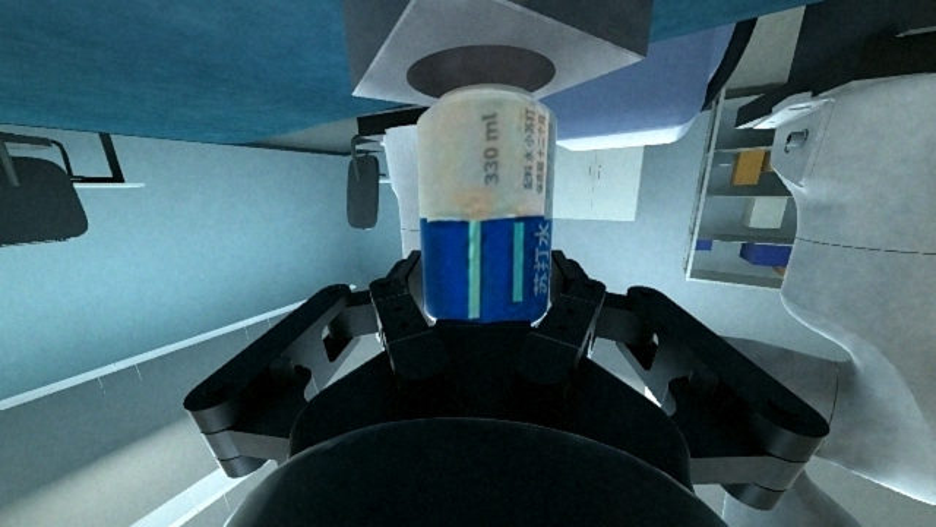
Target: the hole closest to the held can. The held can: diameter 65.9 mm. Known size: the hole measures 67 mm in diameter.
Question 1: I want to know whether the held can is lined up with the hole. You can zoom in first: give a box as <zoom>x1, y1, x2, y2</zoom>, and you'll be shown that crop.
<zoom>260, 0, 680, 420</zoom>
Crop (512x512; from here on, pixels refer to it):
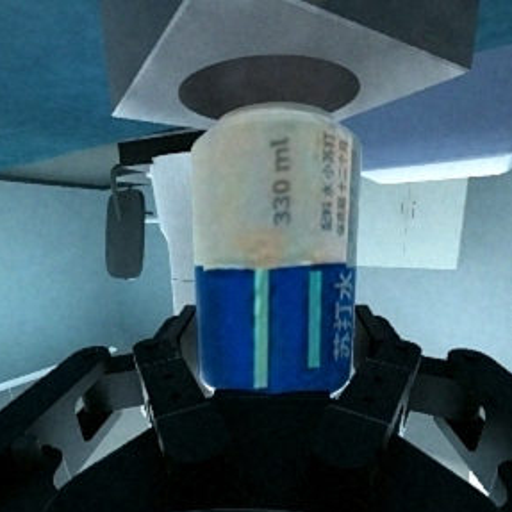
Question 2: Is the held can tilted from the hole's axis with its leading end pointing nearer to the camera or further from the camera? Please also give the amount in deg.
Further, 5°
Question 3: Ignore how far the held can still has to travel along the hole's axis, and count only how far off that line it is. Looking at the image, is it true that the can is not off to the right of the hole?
No
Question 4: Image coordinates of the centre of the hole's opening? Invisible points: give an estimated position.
[268, 98]
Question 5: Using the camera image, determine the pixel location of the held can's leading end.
[275, 129]
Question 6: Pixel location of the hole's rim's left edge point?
[180, 101]
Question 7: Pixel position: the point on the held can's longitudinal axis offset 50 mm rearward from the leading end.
[274, 259]
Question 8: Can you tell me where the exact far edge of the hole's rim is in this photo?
[268, 124]
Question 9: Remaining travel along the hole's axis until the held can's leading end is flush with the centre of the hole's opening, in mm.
10 mm
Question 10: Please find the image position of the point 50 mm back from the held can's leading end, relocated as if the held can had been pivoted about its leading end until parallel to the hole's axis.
[275, 258]
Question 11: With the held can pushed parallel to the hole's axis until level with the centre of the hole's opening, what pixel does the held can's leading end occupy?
[275, 99]
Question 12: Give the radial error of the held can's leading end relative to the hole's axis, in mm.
3 mm
